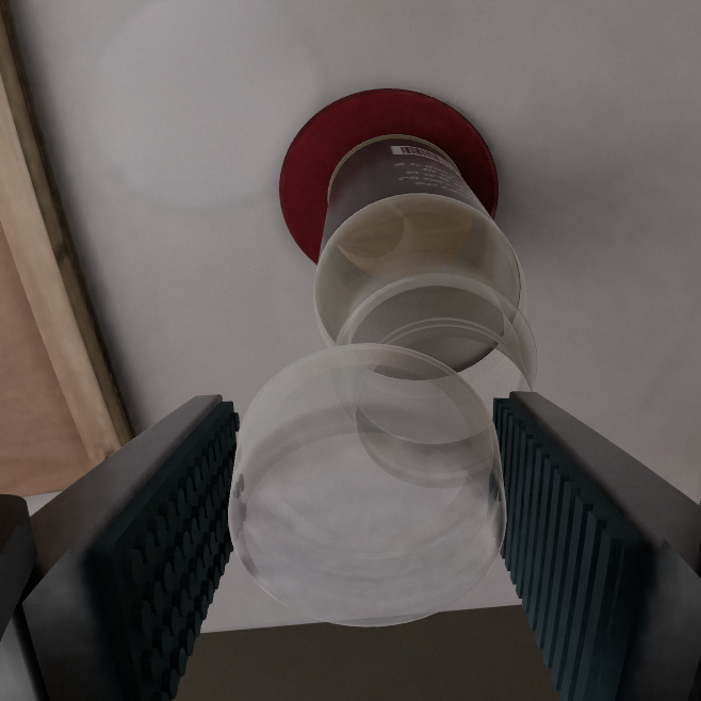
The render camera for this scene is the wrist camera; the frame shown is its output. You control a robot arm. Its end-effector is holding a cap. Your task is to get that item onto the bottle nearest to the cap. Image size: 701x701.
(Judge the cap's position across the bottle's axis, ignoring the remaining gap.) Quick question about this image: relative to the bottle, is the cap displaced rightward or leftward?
It's displaced leftward.
